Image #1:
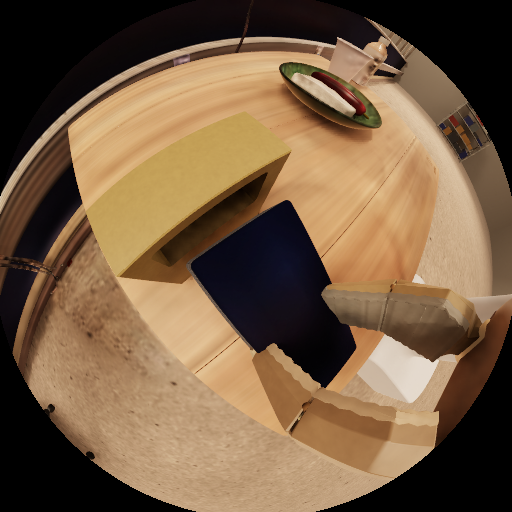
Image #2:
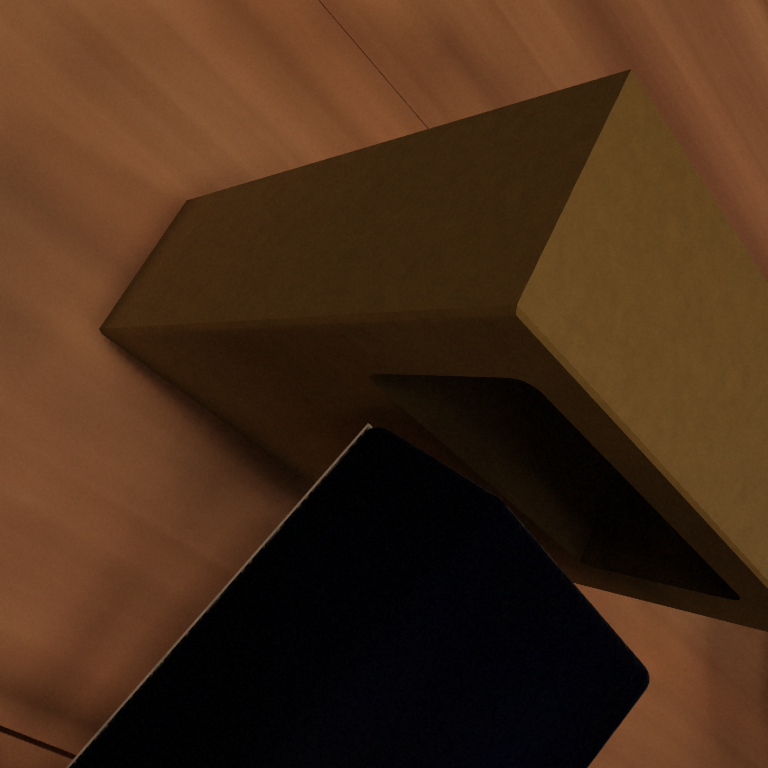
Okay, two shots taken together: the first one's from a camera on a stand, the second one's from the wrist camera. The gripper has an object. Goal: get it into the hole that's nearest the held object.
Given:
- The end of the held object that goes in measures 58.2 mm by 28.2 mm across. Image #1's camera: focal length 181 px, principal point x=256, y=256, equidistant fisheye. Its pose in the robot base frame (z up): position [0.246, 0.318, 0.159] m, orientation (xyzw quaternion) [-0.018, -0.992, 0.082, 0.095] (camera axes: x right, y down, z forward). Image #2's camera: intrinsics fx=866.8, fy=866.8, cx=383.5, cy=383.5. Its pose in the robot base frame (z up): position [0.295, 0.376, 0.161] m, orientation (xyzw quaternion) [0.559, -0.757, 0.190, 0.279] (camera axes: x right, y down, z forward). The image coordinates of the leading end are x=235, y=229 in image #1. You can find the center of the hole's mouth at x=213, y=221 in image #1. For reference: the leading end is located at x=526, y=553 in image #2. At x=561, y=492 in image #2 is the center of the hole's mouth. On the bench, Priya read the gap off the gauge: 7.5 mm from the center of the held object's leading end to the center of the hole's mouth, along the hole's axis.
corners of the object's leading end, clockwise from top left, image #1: x=184, y=263, x=263, y=209, x=289, y=197, x=189, y=264
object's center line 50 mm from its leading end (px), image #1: x=283, y=306
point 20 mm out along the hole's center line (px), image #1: x=242, y=255
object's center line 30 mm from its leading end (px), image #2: x=396, y=715
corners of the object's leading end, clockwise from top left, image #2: x=377, y=414, x=504, y=496, x=659, y=677, x=540, y=590
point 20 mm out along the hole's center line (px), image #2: x=505, y=624
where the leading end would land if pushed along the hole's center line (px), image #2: x=545, y=509
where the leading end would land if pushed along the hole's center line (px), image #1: x=225, y=218
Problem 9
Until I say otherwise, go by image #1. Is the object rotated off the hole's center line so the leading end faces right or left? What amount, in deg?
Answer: right, 8 degrees
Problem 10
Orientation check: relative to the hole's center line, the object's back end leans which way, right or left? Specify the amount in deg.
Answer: left, 8 degrees
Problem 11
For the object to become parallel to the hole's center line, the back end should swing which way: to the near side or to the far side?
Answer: near side
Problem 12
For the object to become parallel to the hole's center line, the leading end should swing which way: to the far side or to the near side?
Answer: far side
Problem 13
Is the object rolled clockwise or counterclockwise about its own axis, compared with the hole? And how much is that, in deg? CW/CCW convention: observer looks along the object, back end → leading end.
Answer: clockwise, 8 degrees
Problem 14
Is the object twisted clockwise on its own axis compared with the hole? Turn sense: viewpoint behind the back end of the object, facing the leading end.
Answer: yes
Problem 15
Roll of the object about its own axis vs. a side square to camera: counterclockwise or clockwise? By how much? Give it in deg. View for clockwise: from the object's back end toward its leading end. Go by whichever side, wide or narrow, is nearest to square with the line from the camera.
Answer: clockwise, 22 degrees
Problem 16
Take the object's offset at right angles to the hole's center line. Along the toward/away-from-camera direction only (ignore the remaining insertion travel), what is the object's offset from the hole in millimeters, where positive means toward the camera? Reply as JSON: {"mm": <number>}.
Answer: {"mm": -9}
